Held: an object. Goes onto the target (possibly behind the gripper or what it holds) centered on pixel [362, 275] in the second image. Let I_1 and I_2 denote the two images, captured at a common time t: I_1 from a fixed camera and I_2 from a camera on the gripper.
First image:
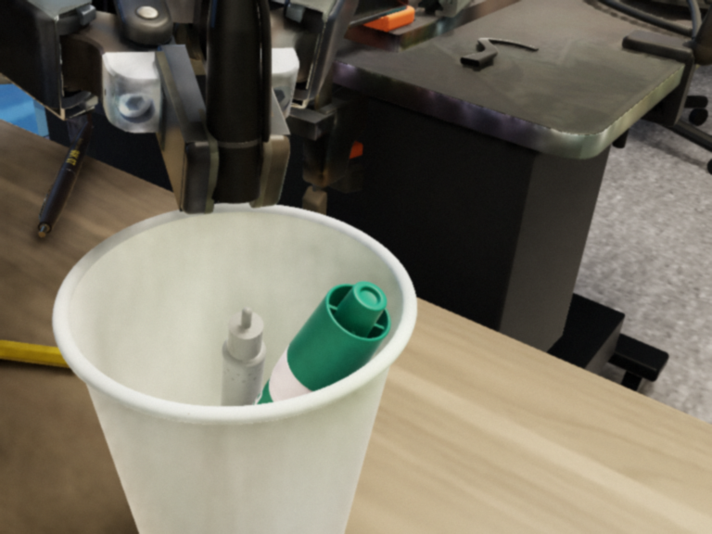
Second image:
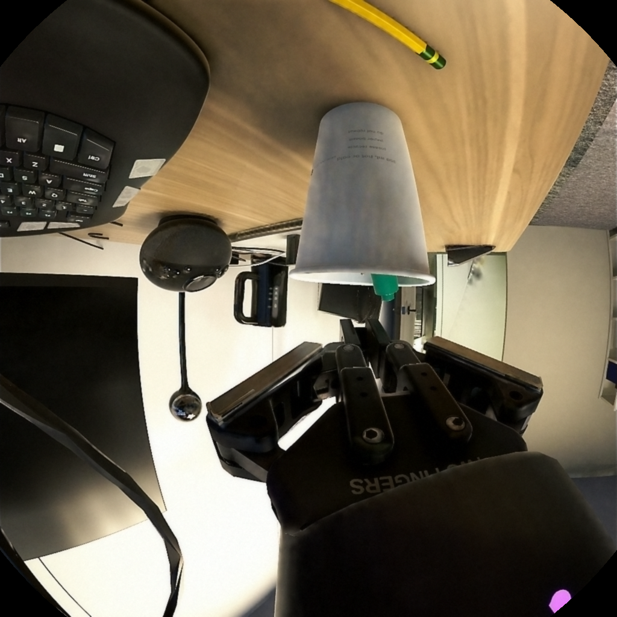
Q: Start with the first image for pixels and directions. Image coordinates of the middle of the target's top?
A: (247, 308)
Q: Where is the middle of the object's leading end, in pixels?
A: (234, 192)
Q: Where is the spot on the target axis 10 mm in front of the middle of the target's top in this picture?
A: (246, 275)
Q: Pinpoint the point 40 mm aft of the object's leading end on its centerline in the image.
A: (234, 13)
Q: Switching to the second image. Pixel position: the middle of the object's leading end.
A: (358, 327)
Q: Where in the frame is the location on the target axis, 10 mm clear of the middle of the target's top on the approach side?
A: (362, 291)
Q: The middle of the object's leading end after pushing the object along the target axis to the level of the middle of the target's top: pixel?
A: (359, 274)
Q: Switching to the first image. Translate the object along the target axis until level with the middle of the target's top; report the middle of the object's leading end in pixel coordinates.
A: (236, 307)
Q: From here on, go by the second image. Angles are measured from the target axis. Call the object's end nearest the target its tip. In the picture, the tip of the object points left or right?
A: left
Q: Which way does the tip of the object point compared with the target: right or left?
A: Left
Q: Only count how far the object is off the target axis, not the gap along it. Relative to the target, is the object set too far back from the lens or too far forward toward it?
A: Too far forward toward the lens, 2 mm.
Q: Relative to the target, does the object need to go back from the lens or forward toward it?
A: Back from the lens, 2 mm.
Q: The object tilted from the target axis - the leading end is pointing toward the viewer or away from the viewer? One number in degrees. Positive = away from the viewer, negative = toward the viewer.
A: 3.5
